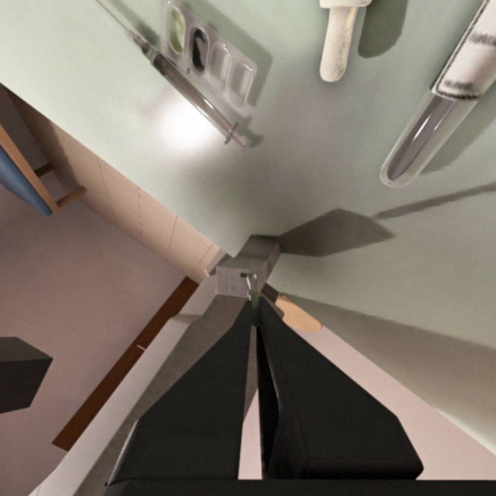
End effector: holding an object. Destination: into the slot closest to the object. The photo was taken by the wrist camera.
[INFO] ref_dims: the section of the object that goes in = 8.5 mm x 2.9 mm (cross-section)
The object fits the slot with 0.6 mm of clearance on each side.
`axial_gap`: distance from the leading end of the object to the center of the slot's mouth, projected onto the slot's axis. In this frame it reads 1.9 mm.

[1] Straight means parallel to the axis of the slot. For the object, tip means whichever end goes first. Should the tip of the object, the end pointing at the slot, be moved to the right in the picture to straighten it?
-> Yes

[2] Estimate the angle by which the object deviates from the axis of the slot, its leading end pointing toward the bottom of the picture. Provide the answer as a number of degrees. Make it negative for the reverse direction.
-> -2.2

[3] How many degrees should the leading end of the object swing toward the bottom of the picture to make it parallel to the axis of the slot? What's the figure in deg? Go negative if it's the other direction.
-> 2.2

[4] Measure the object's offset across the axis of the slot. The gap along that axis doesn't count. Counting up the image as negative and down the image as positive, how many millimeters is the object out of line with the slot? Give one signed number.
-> -2.2 mm

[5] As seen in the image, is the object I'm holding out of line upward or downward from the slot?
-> upward

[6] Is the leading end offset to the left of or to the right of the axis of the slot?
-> Right

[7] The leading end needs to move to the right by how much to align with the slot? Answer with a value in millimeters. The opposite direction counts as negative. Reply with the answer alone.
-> -6.3

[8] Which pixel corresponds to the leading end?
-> x=252, y=273

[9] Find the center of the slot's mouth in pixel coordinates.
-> x=245, y=275

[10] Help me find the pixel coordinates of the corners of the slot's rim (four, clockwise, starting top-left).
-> x=240, y=272, x=251, y=273, x=251, y=278, x=240, y=277

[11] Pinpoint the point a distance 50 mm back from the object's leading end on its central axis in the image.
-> x=253, y=297

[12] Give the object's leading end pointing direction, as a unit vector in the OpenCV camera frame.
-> [-0.04, -0.18, 0.98]

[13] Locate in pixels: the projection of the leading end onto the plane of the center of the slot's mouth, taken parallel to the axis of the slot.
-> x=252, y=273
